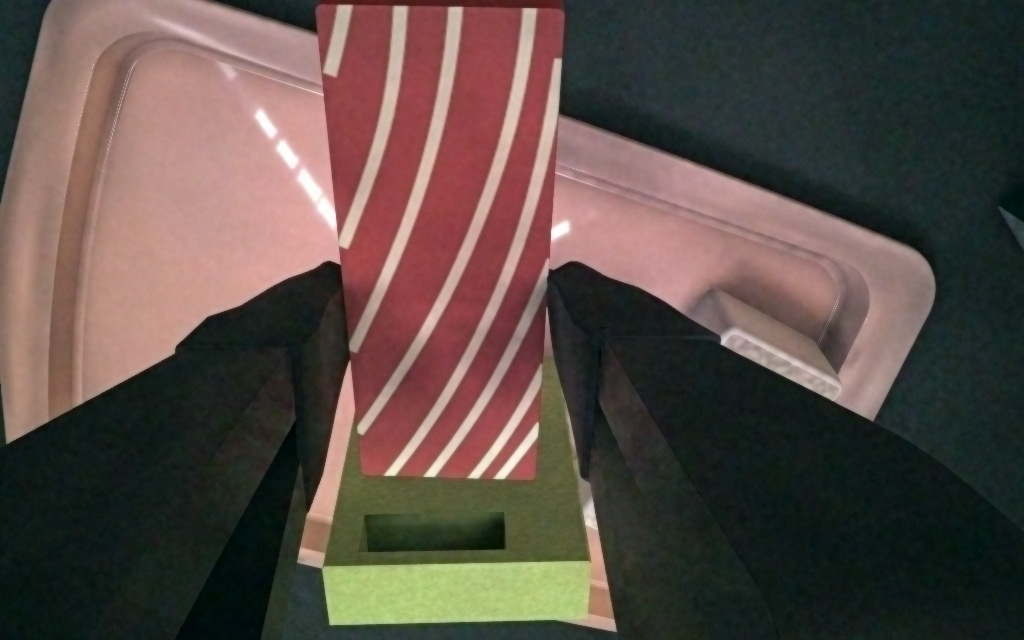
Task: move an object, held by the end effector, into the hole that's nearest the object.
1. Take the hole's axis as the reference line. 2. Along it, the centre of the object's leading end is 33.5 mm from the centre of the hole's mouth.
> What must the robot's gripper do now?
Tilt the object's rear end 6° away from the camera, pivoting on its leading end. Move the object 4 mm left and 19 mm away from the camera. Then slide it straight in.

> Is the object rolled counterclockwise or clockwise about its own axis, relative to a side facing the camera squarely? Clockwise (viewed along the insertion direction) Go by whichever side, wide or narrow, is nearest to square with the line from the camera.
Clockwise

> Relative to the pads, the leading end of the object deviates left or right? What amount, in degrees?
0°

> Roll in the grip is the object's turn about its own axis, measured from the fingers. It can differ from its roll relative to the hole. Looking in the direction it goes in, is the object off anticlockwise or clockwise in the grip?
clockwise

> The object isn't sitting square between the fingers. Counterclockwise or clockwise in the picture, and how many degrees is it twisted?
Clockwise, 2°

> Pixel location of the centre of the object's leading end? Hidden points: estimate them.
[450, 458]

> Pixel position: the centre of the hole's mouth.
[433, 531]

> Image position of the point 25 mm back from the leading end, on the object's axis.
[448, 335]

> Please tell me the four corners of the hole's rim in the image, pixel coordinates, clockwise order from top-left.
[364, 514], [504, 511], [506, 549], [358, 552]

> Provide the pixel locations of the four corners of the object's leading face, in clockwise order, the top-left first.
[369, 437], [533, 440], [535, 480], [361, 478]

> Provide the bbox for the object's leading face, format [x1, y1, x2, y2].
[361, 437, 535, 480]

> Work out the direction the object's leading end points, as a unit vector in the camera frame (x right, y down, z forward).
[-0.03, 0.81, 0.58]

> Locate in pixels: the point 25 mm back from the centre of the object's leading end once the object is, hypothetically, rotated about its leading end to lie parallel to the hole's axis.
[446, 325]

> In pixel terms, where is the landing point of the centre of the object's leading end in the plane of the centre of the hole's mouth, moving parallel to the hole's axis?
[454, 604]

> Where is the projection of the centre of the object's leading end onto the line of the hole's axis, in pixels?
[427, 393]
